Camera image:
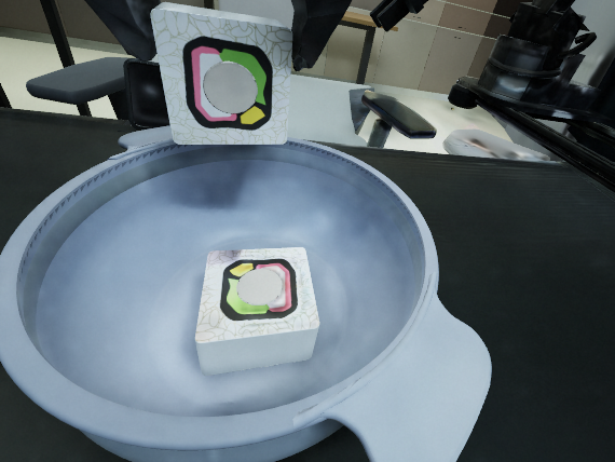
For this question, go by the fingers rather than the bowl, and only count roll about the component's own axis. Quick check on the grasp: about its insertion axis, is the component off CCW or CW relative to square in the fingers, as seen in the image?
CCW
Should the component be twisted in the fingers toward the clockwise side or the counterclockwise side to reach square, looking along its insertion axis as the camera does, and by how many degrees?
the clockwise side, 8 degrees
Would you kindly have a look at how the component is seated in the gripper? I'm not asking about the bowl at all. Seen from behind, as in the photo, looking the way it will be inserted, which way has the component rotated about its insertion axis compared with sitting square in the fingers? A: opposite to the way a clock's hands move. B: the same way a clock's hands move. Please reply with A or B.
A
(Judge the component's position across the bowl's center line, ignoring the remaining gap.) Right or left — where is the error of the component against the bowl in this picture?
Left
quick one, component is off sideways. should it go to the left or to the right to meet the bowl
to the right
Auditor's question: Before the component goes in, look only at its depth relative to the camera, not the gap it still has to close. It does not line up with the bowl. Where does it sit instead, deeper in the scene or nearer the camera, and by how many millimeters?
Deeper in the scene, 33.2 mm
